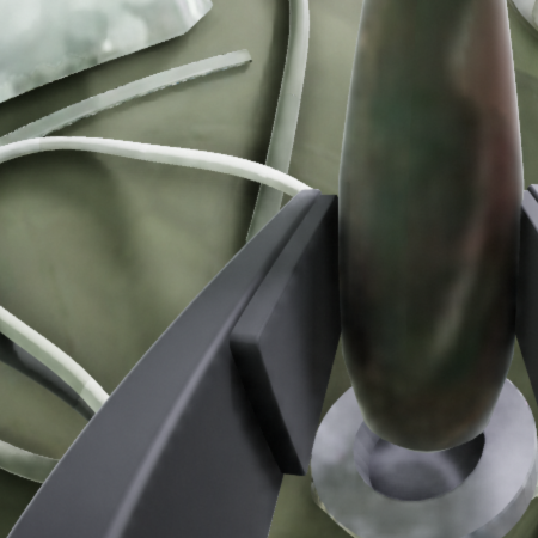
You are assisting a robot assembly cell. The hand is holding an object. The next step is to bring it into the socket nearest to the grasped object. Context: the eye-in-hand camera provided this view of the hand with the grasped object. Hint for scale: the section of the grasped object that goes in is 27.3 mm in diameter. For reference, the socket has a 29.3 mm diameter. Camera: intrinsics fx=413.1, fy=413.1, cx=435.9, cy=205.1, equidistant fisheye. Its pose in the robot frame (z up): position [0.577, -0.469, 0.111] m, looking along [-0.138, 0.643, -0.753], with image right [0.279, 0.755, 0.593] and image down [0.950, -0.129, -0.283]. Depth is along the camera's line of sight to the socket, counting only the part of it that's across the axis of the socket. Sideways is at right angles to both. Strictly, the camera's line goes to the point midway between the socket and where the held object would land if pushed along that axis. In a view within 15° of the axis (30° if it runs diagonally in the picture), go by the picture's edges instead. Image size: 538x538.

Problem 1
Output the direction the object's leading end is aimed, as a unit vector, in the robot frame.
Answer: [0.92, -0.06, -0.40]

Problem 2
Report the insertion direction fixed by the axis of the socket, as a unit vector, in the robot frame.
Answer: [0.82, 0.34, -0.46]

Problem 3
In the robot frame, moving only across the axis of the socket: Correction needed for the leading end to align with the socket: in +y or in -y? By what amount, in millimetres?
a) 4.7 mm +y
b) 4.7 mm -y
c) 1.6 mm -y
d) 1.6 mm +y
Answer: c

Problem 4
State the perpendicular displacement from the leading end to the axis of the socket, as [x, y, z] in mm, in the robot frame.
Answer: [-0.4, -1.6, -2.0]

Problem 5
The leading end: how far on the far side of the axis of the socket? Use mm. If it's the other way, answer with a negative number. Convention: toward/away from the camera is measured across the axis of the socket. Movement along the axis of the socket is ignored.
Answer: -1.3

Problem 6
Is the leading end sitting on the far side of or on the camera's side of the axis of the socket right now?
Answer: camera's side

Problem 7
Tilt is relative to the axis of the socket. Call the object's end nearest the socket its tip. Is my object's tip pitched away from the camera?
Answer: No.

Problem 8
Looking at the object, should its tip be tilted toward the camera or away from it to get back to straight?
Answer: away

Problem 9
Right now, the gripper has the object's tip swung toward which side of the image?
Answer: Left

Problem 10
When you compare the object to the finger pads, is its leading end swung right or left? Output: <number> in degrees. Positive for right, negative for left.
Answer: -2

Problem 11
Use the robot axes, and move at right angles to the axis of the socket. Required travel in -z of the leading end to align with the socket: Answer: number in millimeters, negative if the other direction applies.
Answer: 2.0
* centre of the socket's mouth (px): [417, 440]
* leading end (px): [426, 434]
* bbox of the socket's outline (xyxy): [353, 388, 484, 500]
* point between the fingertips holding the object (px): [425, 248]
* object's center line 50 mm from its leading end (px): [431, 196]
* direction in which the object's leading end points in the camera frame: [-0.03, 0.99, 0.14]
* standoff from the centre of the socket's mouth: 2.5 mm
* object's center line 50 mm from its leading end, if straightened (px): [340, 239]
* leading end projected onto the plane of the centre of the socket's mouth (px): [428, 440]
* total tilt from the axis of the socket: 24°
